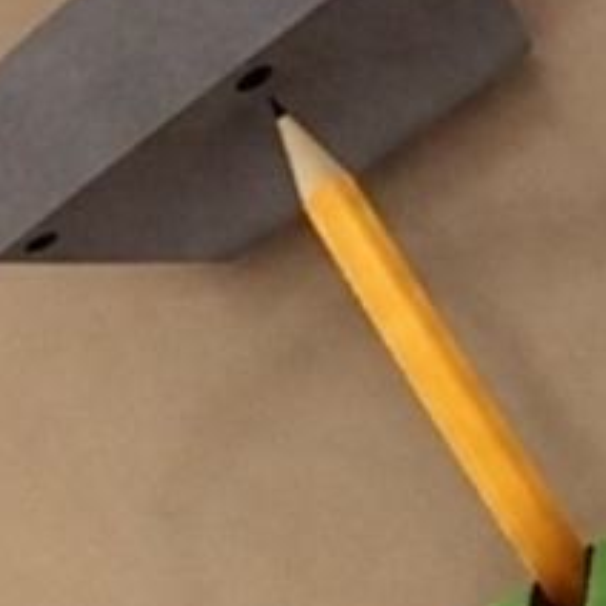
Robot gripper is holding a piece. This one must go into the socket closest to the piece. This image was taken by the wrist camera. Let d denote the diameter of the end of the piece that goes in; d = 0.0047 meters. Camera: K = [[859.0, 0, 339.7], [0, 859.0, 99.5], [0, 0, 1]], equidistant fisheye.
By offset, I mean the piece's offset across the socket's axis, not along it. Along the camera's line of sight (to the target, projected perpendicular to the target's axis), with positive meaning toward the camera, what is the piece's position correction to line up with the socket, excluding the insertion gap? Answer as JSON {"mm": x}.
{"mm": 3}
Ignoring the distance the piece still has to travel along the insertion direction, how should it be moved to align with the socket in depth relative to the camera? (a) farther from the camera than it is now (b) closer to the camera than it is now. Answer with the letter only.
b
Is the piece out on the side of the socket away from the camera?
Yes
